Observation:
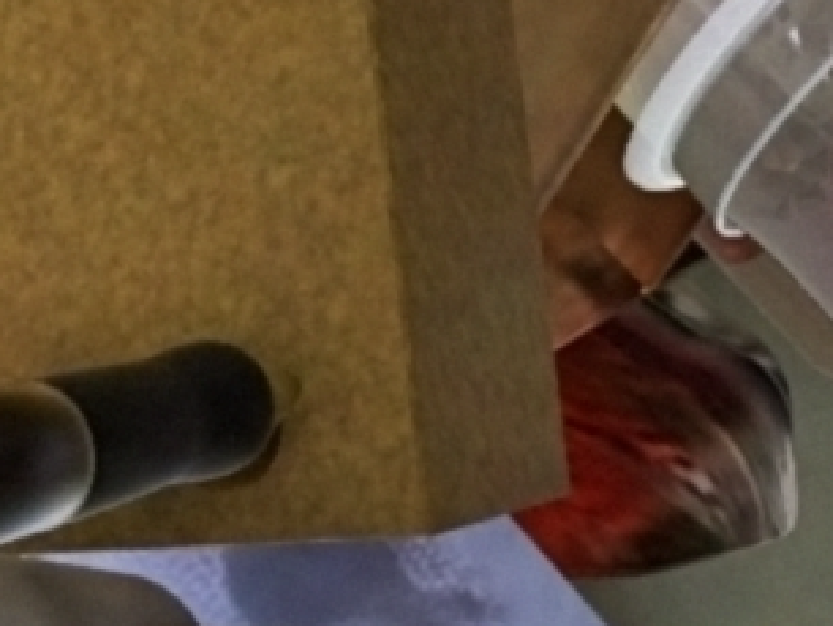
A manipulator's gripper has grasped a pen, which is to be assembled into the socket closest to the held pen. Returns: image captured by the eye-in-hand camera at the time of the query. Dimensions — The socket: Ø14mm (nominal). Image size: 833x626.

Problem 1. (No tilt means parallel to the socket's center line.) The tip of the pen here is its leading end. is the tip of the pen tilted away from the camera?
yes

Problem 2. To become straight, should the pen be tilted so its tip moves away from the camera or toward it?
It should be tilted so its tip moves toward the camera.

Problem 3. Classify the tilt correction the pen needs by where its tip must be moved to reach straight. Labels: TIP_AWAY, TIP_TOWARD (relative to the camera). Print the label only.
TIP_TOWARD

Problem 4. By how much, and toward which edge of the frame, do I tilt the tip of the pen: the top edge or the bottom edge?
3° toward the bottom edge

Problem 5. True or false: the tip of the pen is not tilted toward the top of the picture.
False

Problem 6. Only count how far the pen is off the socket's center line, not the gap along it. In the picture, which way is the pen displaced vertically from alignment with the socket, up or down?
Up

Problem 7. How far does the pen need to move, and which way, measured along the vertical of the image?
2 mm toward the bottom

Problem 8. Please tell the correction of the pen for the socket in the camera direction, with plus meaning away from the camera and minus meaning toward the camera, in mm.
+10 mm
